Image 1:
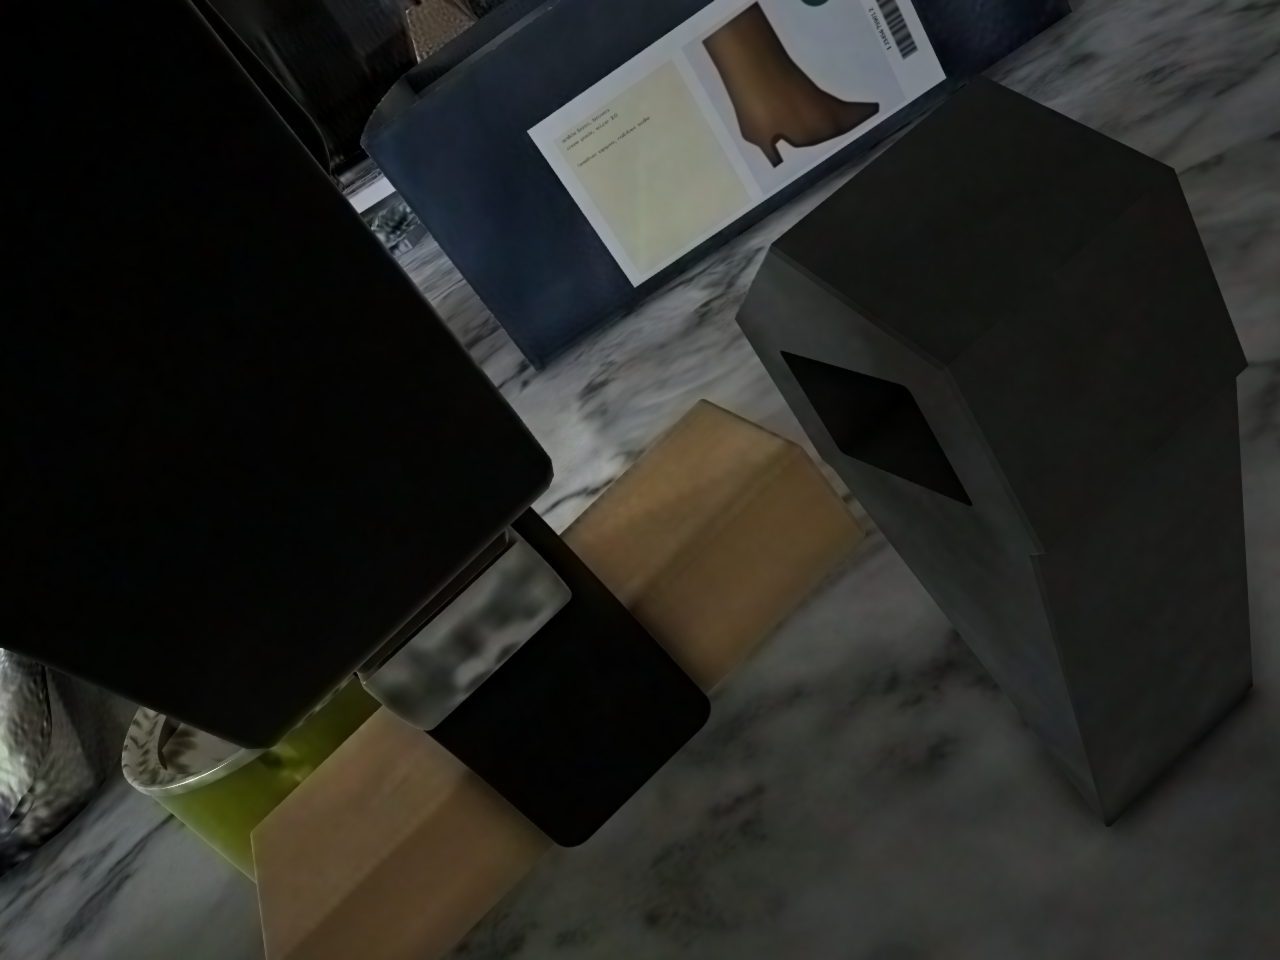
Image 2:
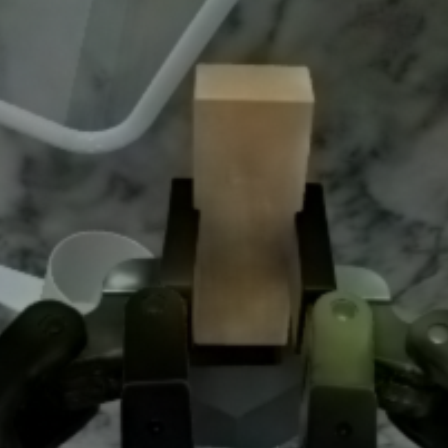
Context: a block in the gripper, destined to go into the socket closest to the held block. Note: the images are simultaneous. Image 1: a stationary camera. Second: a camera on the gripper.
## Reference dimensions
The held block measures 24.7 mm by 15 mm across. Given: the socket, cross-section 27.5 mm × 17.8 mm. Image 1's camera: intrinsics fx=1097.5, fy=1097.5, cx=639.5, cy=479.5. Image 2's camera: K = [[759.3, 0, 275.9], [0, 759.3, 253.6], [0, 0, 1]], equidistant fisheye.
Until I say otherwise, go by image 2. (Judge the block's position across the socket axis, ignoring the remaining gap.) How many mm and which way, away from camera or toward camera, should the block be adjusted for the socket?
2.9 mm away from the camera.

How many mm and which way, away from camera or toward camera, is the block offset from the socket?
2.9 mm toward the camera.
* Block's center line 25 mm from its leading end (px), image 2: [243, 258]
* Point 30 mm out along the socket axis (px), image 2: [233, 271]

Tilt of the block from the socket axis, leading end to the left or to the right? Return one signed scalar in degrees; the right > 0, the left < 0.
-0.7

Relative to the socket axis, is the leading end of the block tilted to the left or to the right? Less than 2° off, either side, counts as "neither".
neither
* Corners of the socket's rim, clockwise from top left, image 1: [778, 349], [907, 386], [975, 508], [841, 452]
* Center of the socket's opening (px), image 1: [870, 423]
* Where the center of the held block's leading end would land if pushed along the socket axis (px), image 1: [850, 401]
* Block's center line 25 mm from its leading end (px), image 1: [629, 608]

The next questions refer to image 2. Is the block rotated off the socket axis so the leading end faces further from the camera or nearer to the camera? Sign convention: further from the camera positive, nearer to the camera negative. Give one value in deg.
-4.7

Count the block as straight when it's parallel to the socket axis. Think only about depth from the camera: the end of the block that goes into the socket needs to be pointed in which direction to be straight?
Away from the camera
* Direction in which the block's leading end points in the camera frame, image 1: [0.72, -0.69, 0.10]

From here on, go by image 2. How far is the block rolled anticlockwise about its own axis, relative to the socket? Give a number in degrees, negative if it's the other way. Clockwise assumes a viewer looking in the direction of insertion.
-1.3
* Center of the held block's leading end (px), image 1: [781, 460]
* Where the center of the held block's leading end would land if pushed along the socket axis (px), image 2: [239, 348]
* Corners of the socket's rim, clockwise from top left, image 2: [184, 316], [277, 315], [282, 364], [184, 367]
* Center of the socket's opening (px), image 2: [232, 340]
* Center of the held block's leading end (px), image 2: [240, 325]
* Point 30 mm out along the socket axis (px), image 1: [681, 587]
